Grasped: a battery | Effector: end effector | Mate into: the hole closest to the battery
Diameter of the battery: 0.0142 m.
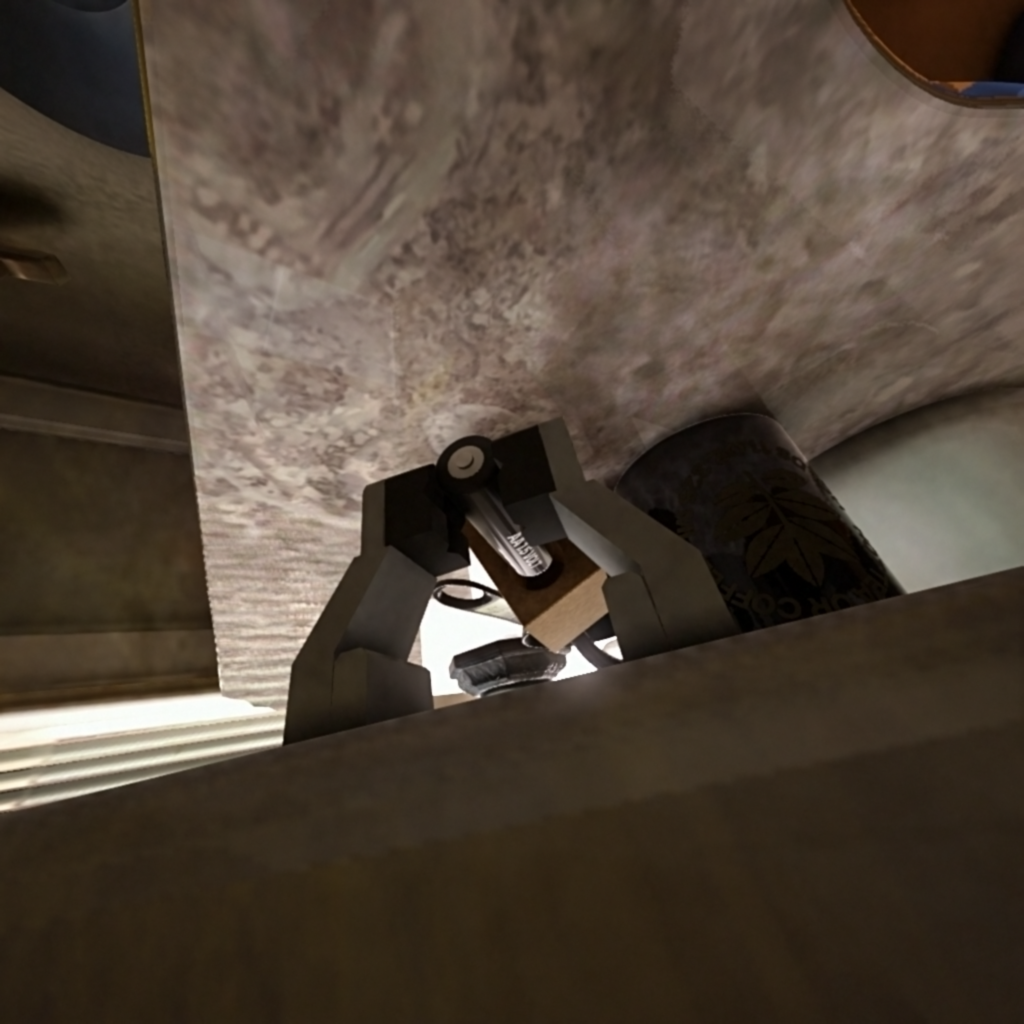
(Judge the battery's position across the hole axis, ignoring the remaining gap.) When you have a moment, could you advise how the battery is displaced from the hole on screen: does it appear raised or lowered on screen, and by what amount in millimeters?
Raised, 1.7 mm

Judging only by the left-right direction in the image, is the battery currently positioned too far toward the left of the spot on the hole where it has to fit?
Yes

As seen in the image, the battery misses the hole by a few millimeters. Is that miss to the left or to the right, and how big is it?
To the left, 0.7 mm
